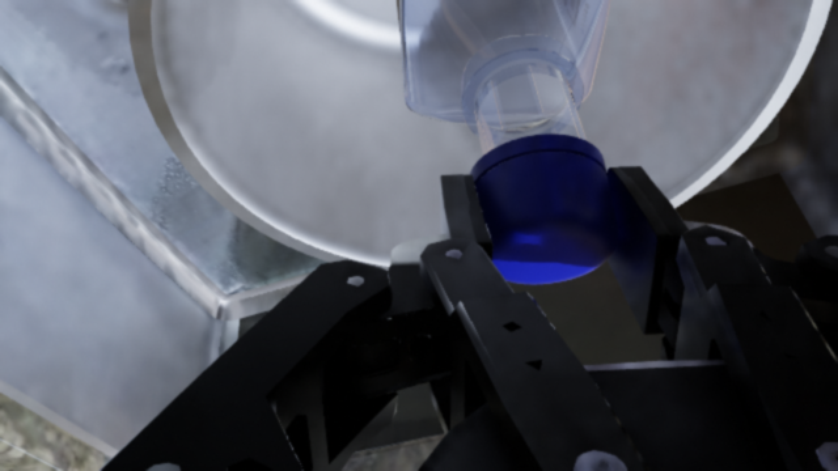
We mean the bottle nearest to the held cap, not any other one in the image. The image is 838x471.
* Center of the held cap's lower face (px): (535, 175)
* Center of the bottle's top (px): (536, 154)
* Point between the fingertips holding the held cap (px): (538, 205)
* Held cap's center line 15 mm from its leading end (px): (545, 230)
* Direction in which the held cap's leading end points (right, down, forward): [-0.06, -0.86, 0.50]
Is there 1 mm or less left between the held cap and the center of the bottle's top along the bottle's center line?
No
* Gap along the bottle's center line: 9.6 mm
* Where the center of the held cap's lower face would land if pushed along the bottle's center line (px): (528, 147)
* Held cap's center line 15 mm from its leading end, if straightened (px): (548, 223)
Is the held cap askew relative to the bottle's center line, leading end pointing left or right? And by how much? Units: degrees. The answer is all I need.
4.3° right
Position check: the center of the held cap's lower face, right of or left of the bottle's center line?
Left
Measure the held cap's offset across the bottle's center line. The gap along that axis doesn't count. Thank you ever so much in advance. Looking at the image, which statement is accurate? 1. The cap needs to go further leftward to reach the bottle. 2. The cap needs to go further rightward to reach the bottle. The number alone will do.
2
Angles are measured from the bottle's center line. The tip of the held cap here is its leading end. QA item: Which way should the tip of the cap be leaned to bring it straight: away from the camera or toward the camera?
The tip should be leaned 9.3° away from the camera.
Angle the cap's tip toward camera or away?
away
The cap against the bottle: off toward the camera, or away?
toward the camera
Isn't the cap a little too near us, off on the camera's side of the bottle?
Yes
